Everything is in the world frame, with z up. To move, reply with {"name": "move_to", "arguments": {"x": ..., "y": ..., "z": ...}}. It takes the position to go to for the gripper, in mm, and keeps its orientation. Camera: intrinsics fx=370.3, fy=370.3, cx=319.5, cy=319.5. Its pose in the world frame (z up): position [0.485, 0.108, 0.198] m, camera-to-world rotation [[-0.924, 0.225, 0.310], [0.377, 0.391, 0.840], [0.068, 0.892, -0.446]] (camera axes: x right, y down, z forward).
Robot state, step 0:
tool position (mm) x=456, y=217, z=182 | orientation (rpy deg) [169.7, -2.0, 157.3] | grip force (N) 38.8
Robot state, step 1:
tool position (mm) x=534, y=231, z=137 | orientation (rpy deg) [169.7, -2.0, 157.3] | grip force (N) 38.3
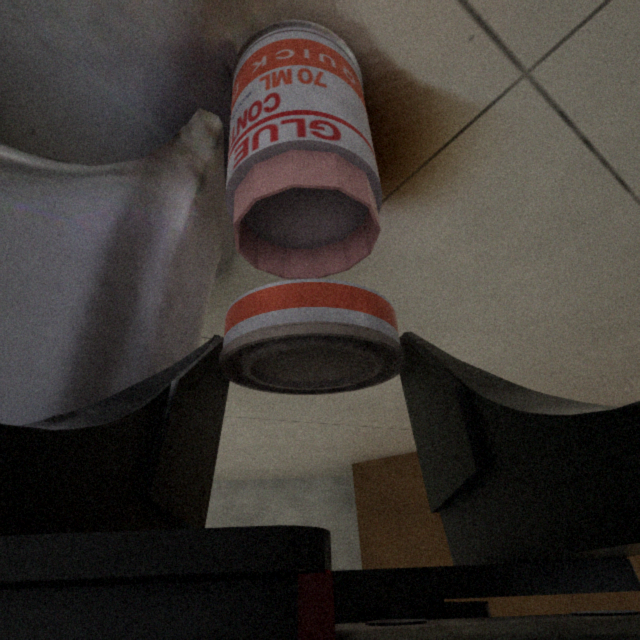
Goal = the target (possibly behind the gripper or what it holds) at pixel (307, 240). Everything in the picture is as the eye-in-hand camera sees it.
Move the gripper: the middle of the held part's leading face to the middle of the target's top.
{"name": "move_to", "arguments": {"x": 529, "y": 220, "z": 103}}
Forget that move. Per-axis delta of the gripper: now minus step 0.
x=78, y=14, z=-45
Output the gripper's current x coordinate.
534
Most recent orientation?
[169.7, -2.0, 157.3]
